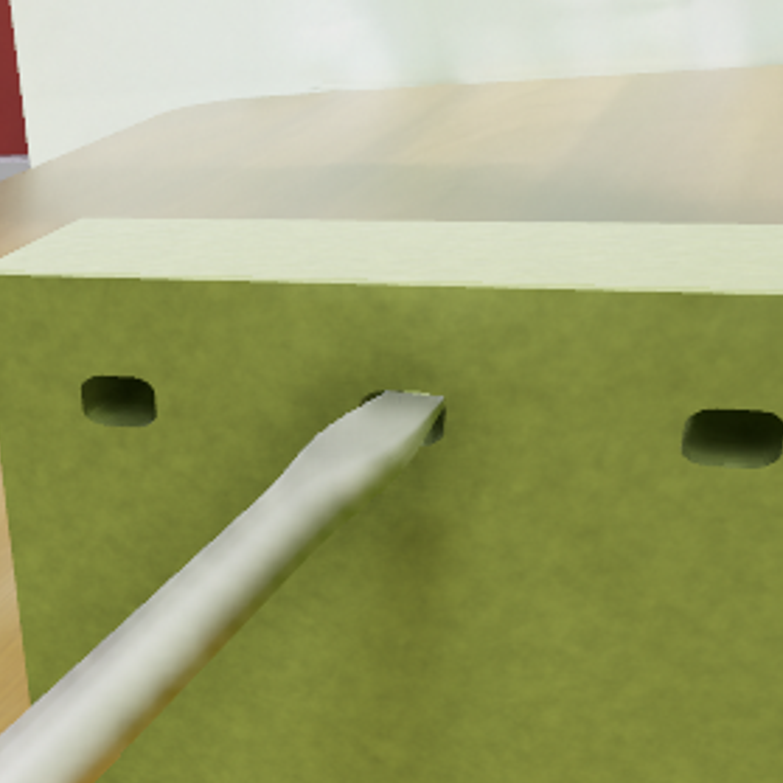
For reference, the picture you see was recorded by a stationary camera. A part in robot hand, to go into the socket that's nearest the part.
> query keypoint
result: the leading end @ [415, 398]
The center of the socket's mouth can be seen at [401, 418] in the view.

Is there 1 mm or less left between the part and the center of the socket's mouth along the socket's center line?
no
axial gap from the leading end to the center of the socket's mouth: 5 mm
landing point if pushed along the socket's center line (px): [430, 380]
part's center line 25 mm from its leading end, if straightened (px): [314, 517]

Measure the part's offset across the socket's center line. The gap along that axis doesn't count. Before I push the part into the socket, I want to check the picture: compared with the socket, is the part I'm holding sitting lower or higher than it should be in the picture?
higher

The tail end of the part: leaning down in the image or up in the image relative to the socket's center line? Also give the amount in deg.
1 deg down

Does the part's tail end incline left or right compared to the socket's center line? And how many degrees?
4 deg left

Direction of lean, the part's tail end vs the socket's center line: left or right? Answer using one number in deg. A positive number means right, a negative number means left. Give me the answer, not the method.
-4
